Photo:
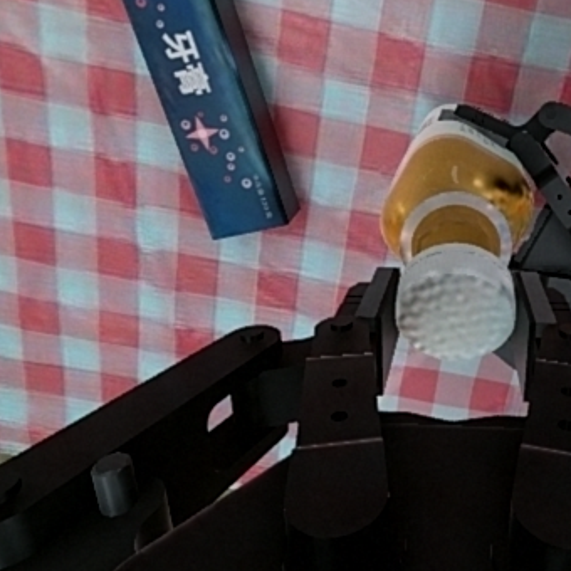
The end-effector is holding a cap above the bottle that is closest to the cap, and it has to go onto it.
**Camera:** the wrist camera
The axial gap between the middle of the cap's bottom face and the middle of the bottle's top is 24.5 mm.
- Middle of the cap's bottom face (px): (455, 290)
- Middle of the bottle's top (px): (455, 258)
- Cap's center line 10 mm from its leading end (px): (455, 311)
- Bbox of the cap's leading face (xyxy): [398, 242, 513, 333]
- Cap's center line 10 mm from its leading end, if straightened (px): (455, 306)
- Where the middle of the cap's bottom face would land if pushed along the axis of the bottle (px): (456, 259)

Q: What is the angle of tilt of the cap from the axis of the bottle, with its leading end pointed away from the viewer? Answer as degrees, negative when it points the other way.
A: -12
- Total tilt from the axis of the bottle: 12 deg
